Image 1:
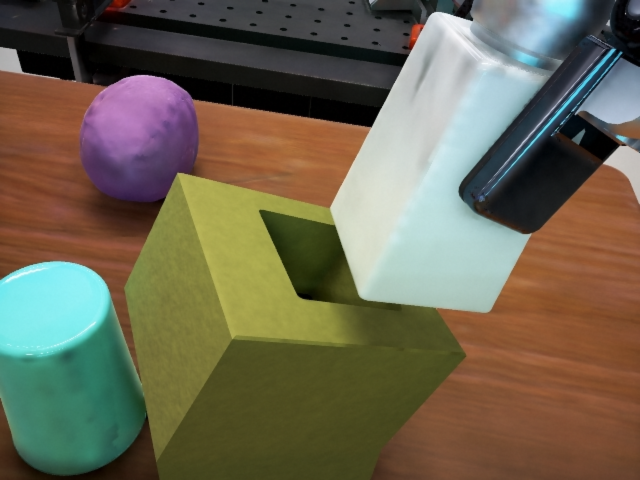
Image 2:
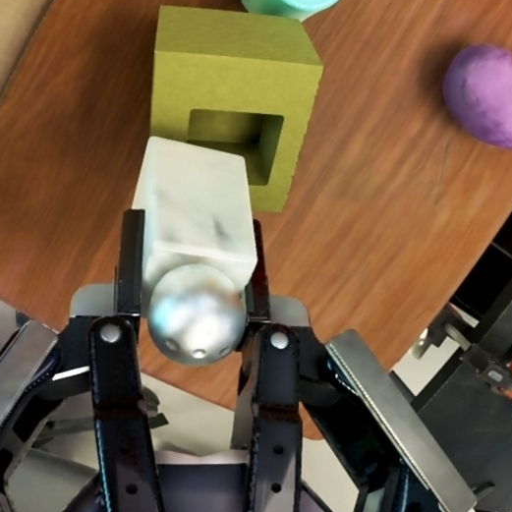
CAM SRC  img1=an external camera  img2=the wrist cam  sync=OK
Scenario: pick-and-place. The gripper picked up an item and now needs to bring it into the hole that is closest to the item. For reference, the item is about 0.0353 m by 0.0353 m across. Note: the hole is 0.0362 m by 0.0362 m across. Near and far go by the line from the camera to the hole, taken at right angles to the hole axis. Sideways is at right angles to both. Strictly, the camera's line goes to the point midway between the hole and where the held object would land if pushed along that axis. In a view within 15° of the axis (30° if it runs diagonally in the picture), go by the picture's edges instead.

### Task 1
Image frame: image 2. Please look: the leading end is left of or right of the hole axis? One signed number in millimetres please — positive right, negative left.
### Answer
-18.7
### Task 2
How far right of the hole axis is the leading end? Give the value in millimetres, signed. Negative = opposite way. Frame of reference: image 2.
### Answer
-18.7
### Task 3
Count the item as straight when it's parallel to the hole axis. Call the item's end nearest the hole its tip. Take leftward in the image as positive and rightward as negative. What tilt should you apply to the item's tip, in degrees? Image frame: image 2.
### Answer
-2°
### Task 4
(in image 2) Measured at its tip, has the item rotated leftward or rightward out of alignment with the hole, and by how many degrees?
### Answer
Leftward, 2°
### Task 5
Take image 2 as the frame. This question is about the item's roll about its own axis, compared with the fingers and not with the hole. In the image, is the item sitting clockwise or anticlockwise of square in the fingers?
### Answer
clockwise
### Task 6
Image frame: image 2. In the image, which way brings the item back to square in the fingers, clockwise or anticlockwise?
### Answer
anticlockwise
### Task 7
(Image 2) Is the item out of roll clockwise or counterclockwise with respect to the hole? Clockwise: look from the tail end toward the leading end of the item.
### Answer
Clockwise
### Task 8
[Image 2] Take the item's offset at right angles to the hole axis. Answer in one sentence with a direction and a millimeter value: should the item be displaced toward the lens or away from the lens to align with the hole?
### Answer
It should be displaced 1.7 mm toward the lens.
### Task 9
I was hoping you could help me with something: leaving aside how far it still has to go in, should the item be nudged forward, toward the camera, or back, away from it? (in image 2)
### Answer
forward
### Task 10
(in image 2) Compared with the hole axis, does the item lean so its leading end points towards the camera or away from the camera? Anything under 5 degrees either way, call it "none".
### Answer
Away
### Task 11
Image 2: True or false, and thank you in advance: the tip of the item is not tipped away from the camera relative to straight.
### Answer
False
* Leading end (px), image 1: [405, 259]
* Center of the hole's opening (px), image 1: [330, 259]
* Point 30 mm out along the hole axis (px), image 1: [386, 176]
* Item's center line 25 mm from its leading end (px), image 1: [447, 179]
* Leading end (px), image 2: [185, 186]
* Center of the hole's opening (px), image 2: [231, 149]
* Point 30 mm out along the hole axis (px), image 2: [238, 202]
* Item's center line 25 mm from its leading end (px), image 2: [188, 225]
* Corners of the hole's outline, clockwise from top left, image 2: [190, 108], [285, 115], [267, 186], [182, 181]
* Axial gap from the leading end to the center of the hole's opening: 17.8 mm
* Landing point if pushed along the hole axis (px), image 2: [184, 156]
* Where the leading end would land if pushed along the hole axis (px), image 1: [369, 307]
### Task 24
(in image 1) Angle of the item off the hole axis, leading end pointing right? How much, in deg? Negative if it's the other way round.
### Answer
8
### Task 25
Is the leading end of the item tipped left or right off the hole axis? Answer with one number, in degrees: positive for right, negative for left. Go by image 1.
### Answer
8
